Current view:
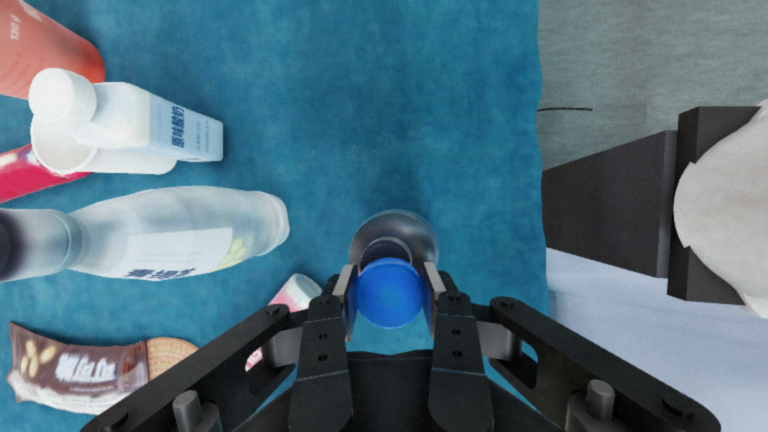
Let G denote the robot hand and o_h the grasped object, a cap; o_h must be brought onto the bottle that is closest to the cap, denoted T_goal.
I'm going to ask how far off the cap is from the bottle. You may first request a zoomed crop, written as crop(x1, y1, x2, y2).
crop(310, 170, 460, 320)
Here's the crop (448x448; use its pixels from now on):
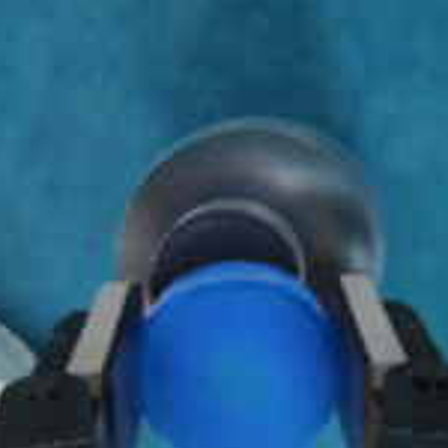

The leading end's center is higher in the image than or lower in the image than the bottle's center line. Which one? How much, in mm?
11.1 mm lower

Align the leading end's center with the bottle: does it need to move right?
no

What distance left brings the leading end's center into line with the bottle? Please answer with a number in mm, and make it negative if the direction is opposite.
2.7

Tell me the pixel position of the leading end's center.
(236, 351)

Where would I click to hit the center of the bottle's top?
(222, 286)

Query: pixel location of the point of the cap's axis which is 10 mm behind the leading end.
(237, 367)

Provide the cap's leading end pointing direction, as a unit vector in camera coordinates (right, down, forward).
[0.00, -0.02, 1.00]

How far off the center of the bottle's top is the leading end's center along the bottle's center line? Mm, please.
Unclear when looking along the axis: roughly 0 to 5 mm. A look from the side would settle it.

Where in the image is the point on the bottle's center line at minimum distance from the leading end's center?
(221, 288)

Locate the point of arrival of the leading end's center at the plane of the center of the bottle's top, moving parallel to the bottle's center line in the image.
(237, 348)
